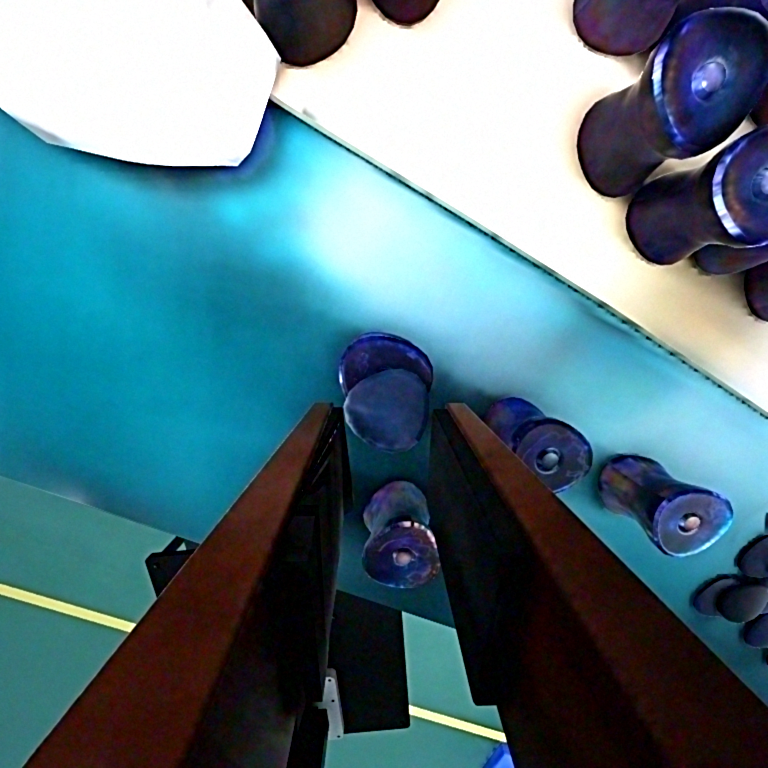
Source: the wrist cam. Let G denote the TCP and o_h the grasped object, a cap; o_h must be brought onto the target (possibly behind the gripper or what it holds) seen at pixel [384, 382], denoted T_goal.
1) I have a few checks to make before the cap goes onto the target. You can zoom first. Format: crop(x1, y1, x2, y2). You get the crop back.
crop(270, 260, 530, 520)
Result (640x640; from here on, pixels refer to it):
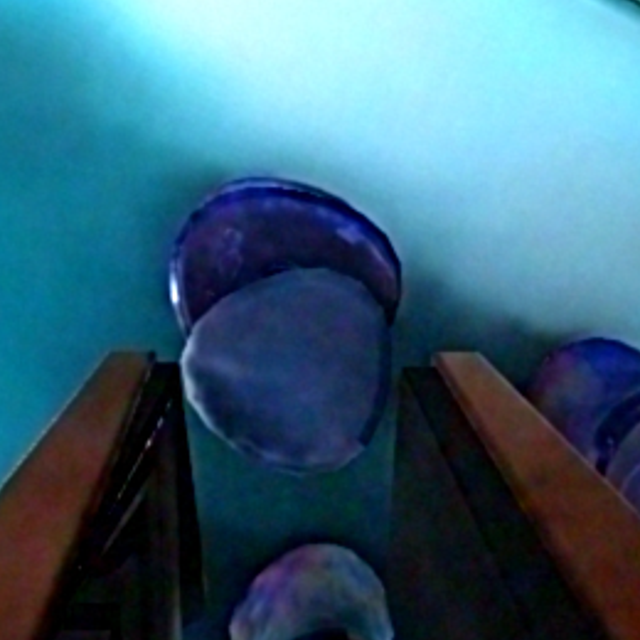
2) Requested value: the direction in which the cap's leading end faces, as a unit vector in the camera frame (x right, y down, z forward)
[-0.03, -0.12, 0.99]
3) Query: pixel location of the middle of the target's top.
[282, 300]
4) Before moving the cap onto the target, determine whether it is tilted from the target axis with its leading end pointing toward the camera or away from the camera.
away
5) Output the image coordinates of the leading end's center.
[292, 369]
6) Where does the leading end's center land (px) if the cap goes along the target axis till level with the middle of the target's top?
[291, 359]
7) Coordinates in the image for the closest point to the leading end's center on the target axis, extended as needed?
[283, 308]
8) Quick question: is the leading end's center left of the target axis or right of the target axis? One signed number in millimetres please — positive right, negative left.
0.0
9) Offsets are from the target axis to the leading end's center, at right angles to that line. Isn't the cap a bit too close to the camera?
No
